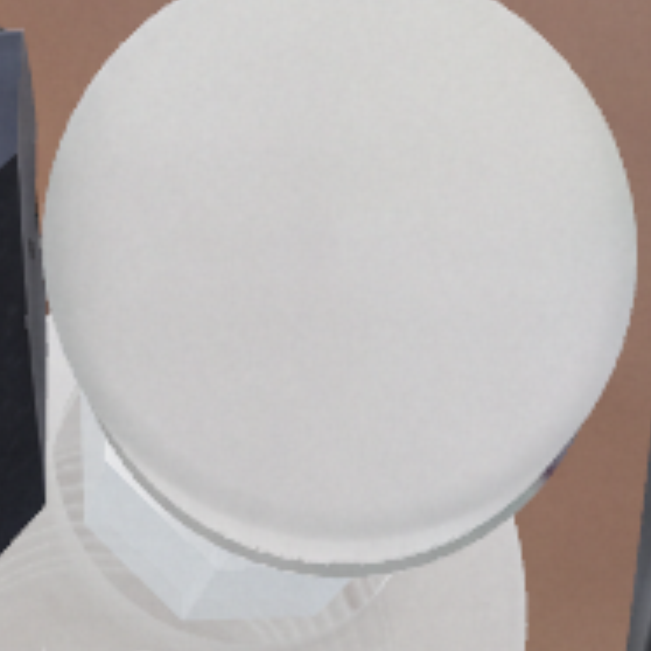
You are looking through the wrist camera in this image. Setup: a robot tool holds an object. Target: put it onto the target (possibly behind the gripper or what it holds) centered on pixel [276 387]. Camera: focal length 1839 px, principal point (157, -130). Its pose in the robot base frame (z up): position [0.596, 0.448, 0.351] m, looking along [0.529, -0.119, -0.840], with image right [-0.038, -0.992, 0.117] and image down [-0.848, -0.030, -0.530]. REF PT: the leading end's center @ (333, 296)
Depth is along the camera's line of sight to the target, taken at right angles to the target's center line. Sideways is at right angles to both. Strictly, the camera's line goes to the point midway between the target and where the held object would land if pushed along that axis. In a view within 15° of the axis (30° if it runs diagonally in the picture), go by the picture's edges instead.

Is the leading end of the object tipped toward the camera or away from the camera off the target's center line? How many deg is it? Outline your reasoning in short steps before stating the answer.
Leading end at (333, 296)
20 mm back along its center line: (331, 220)
If it were straight, that would be at (409, 168)
The difference has a component of 80.2 px toward the camera
At about 17.47 px/mm, that's 80.2 / 17.47 = 4.6 mm
Its rear end leans asin(4.6 / 20) = 13° that way, so its leading end points away from the camera
=> Away, 13 deg

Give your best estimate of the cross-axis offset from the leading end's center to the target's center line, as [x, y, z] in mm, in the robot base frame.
[0.1, 0.2, 0.0]

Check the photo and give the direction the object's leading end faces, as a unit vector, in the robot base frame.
[0.13, -0.21, -0.97]

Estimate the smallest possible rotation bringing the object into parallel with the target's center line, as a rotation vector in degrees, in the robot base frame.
[12, 8, 0]

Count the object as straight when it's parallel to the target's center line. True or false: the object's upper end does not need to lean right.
false

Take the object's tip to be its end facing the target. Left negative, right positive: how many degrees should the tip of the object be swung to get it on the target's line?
-6°

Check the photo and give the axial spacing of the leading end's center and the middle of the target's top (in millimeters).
19.2 mm

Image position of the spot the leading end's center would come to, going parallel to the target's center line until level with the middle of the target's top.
(279, 388)
